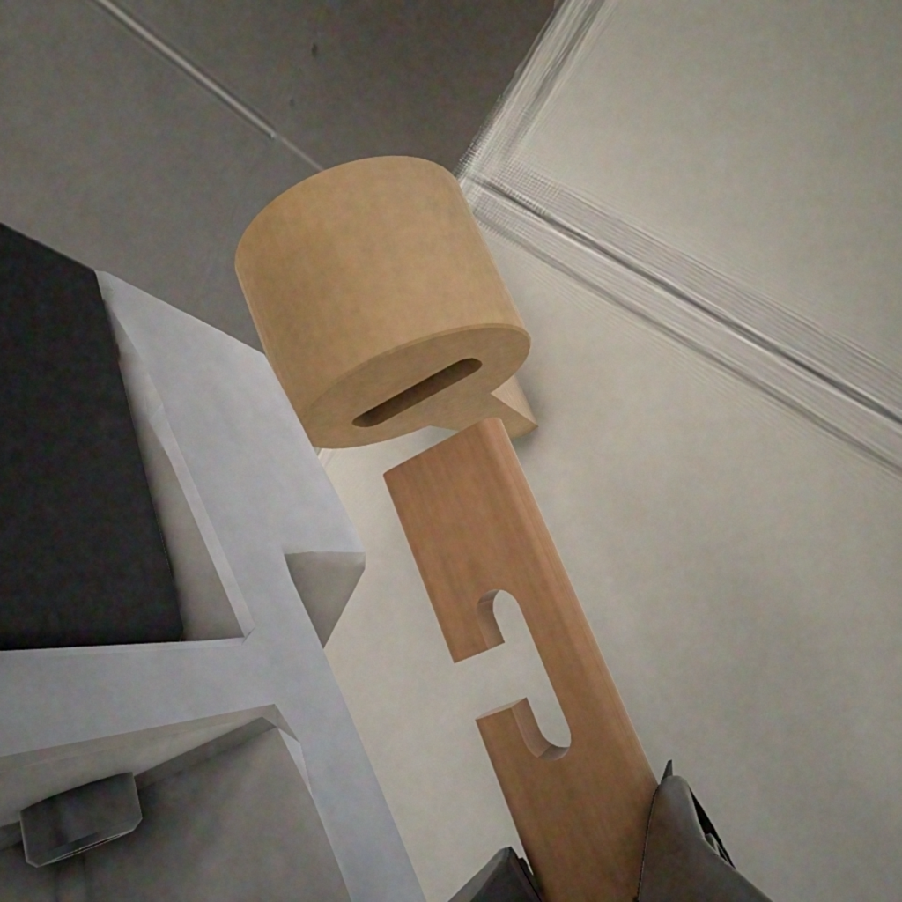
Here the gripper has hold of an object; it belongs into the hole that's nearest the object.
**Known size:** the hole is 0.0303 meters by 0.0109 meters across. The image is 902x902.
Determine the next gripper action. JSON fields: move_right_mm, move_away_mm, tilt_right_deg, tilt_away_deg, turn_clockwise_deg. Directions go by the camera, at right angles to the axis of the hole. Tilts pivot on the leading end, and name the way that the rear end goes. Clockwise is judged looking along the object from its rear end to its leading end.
{"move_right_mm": -0.3, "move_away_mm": -0.4, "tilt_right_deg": 1, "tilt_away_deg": 1, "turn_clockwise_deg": 4}
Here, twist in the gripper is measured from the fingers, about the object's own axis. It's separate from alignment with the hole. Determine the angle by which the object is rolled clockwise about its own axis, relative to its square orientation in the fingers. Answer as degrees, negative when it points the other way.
-5.5
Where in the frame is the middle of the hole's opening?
[416, 394]
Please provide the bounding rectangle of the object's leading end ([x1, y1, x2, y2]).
[382, 417, 501, 477]
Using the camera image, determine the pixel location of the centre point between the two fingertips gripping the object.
[601, 841]
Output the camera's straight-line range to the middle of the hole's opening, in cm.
15.2 cm
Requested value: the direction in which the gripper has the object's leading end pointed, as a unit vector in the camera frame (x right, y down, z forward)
[-0.37, -0.90, 0.25]
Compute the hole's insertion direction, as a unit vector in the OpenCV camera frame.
[-0.38, -0.90, 0.23]
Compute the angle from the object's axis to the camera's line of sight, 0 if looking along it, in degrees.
75.1 deg
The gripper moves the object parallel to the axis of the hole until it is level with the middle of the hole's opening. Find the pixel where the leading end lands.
[418, 394]
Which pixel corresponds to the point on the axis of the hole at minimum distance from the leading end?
[439, 448]
